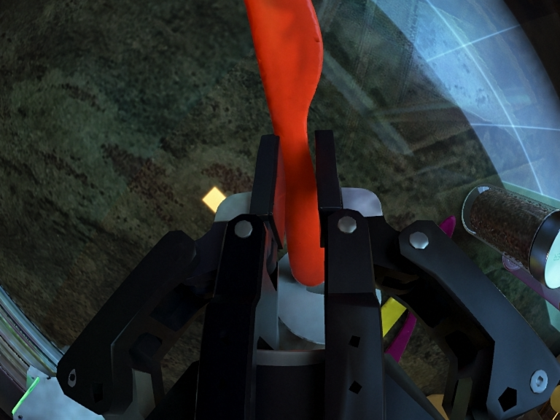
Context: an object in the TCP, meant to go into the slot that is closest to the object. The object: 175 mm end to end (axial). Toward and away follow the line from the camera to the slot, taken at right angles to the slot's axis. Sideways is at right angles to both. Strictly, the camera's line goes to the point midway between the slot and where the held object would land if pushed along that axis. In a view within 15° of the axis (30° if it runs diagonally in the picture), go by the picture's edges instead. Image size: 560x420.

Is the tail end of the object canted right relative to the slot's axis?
No
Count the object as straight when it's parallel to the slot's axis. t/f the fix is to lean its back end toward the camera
true
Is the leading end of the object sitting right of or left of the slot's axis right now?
Left
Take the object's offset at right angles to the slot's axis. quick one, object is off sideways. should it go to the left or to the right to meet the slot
to the right
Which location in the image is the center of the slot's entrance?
(326, 288)
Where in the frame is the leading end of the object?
(312, 285)
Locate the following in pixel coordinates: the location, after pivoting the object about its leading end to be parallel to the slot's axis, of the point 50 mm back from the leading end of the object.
(333, 227)
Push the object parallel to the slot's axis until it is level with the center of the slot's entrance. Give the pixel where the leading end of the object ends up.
(312, 285)
